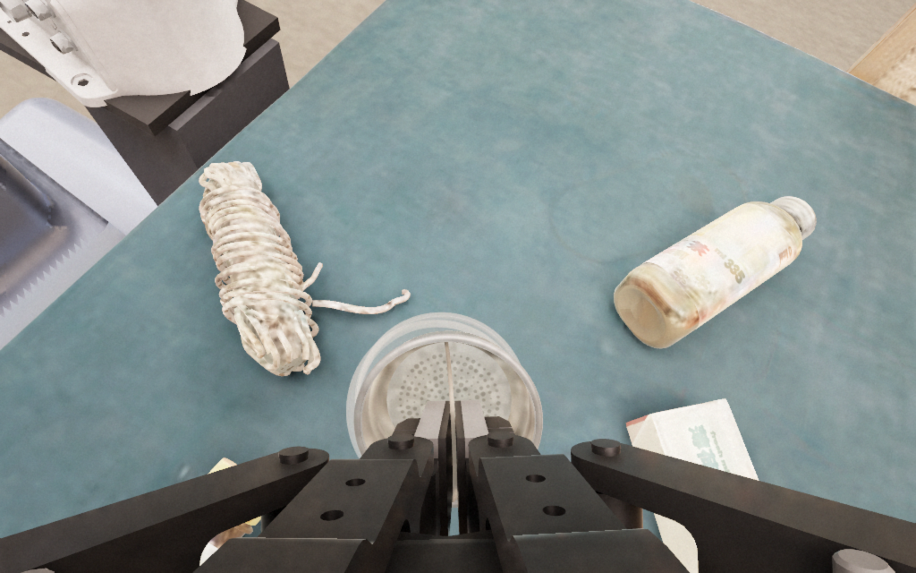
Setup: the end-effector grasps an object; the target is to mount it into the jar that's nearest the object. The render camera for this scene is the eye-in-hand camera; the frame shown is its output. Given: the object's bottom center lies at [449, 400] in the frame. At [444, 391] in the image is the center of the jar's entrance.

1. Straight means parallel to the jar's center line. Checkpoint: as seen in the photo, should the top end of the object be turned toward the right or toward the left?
right

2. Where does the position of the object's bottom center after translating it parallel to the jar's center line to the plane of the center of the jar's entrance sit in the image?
[444, 410]

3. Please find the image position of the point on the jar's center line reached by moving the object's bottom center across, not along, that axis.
[449, 379]

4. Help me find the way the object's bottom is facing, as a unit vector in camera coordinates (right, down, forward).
[0.00, -0.22, 0.98]

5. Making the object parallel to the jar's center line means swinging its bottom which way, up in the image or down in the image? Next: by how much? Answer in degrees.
down, 38°

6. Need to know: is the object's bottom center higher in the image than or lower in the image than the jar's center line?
lower

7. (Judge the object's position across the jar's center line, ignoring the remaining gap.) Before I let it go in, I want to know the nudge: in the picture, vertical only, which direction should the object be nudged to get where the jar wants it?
Up

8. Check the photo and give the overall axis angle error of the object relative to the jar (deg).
39°
